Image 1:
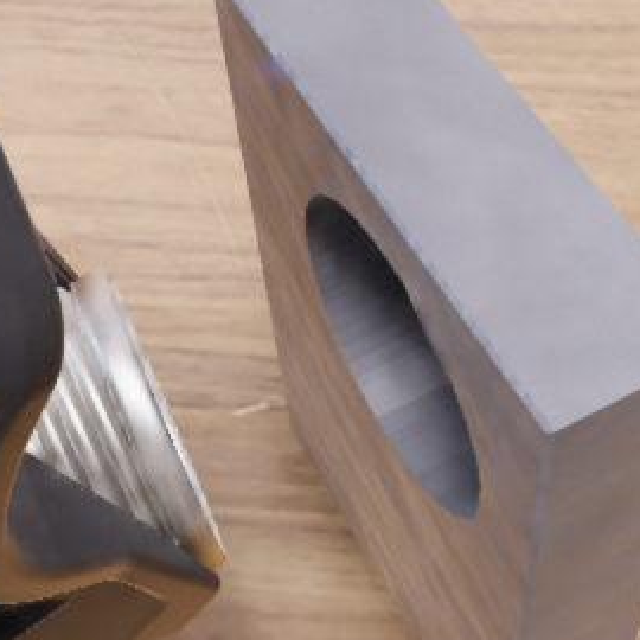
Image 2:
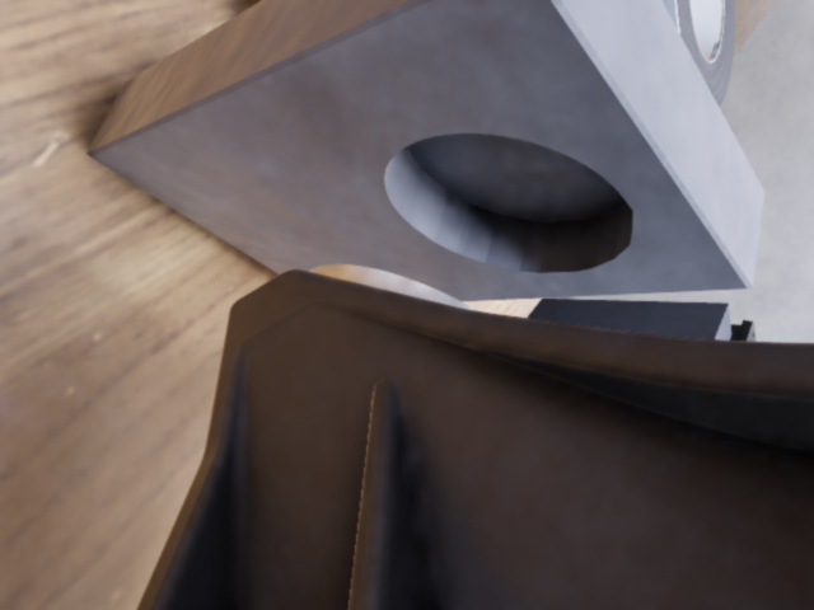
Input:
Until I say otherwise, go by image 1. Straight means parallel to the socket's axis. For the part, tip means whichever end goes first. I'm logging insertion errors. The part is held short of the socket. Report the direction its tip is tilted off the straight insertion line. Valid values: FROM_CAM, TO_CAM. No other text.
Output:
TO_CAM
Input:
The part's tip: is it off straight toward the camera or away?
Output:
Toward, by 6.2°.
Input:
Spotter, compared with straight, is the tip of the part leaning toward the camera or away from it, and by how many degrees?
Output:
Toward the camera, 6.2°
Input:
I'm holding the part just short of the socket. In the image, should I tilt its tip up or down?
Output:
Up
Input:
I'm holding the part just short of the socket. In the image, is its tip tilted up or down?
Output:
Down
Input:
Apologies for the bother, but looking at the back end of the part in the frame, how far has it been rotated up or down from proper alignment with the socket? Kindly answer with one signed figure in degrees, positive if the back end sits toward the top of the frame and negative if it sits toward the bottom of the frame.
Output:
+2.8°
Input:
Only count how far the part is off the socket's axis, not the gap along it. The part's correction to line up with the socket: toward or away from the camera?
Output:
Toward
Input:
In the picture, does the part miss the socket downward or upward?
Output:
It misses upward in the picture.
